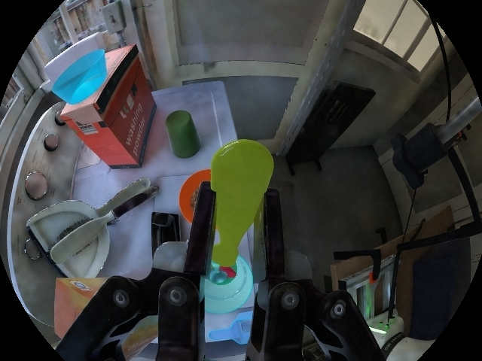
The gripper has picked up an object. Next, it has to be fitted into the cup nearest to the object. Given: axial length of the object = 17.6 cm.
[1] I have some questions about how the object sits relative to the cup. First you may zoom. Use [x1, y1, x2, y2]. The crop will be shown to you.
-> [150, 180, 300, 330]
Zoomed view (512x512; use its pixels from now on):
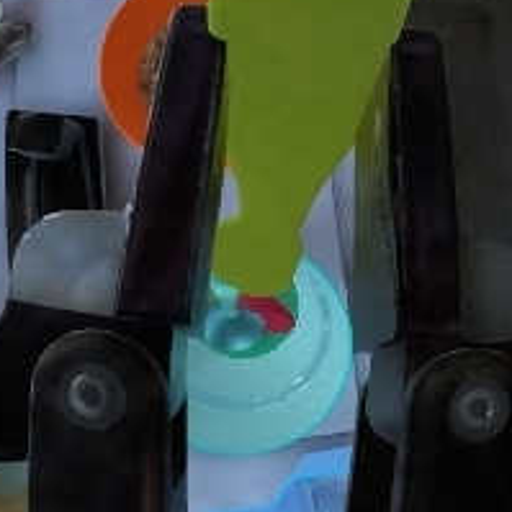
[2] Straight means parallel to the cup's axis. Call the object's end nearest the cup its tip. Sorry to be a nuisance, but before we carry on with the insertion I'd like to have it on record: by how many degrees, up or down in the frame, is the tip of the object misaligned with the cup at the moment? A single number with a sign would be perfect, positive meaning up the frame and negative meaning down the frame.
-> -17°
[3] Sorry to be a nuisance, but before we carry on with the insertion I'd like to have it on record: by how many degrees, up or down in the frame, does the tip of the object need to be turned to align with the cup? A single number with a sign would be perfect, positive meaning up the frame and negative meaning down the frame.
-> +17°
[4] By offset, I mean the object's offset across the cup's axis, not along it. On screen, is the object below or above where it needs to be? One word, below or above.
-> above
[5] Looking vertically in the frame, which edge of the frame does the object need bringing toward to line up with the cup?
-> The bottom edge
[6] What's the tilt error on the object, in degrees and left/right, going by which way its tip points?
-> 3° left
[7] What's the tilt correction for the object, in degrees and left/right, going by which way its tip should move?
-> 3° right
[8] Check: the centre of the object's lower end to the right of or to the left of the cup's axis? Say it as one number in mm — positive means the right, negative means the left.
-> 9.4
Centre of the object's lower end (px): [258, 295]
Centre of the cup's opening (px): [231, 347]
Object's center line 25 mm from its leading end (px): [262, 280]
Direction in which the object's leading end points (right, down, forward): [-0.13, 0.64, 0.76]
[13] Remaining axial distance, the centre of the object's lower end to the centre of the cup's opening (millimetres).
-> Can't tell exactly from nearly end-on: roughly 1 to 24 mm. A look from the side would settle it.
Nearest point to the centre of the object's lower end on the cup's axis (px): [231, 351]
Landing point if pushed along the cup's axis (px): [258, 294]
